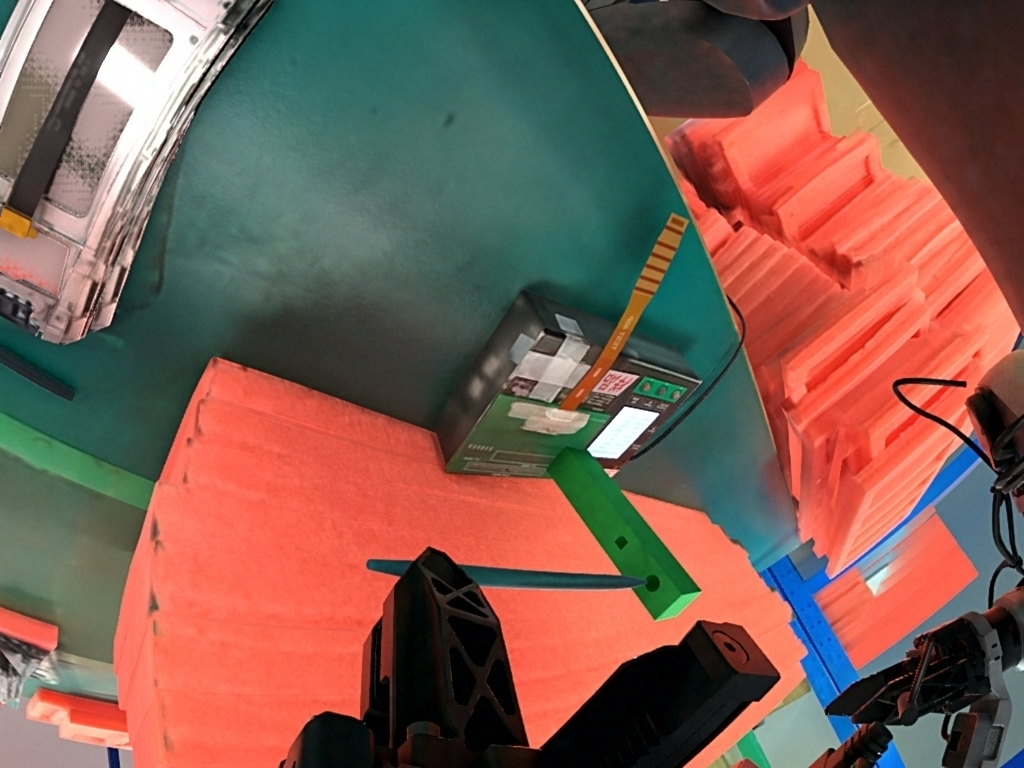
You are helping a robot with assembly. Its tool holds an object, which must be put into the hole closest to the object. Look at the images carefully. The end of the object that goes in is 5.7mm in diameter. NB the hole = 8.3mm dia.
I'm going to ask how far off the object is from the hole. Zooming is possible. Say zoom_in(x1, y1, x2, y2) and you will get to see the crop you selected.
zoom_in(580, 520, 680, 620)
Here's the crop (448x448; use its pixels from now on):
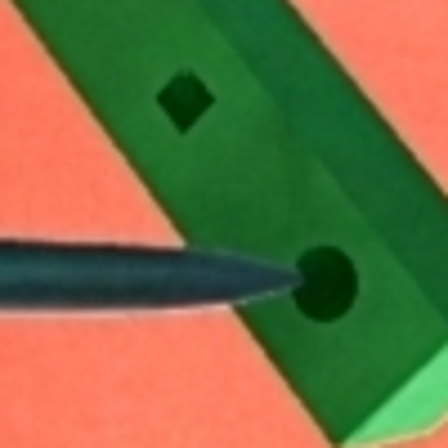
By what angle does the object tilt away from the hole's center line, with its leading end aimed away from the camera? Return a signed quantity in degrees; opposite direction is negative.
0
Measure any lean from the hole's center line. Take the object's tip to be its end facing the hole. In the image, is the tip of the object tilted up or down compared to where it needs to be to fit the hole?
down
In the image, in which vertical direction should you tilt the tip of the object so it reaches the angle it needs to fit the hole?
Up
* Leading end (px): (296, 279)
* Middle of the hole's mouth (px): (323, 283)
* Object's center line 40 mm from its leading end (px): (50, 276)
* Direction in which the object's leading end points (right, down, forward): [0.74, 0.30, 0.61]
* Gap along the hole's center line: 5.0 mm
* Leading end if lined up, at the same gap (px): (298, 286)
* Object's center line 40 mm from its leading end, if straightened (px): (54, 302)
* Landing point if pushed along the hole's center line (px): (321, 276)
